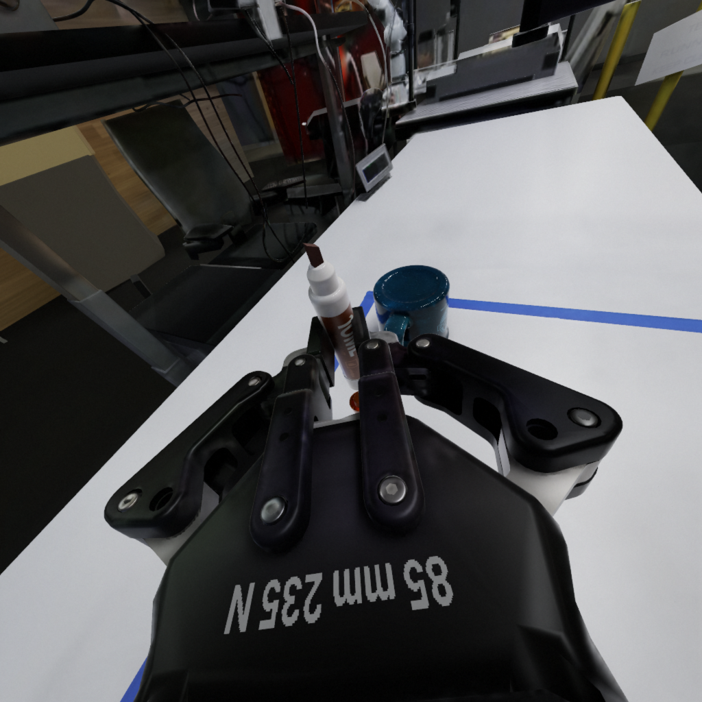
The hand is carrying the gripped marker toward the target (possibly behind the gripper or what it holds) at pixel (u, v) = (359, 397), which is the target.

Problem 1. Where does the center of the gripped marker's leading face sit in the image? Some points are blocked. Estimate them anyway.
[358, 379]

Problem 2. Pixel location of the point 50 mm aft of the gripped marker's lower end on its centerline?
[345, 340]

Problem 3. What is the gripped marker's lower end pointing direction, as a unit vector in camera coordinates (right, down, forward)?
[0.19, 0.54, 0.82]

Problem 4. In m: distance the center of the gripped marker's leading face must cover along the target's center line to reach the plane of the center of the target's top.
0.0187 m

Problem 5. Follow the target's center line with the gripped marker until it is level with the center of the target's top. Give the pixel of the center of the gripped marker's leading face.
[363, 393]

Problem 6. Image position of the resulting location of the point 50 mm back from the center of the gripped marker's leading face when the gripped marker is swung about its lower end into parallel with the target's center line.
[342, 331]

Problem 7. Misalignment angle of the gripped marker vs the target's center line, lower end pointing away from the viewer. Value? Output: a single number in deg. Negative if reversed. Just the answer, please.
9

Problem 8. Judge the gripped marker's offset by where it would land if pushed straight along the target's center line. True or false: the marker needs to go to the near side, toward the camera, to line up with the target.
True

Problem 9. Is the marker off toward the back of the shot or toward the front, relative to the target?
Toward the back
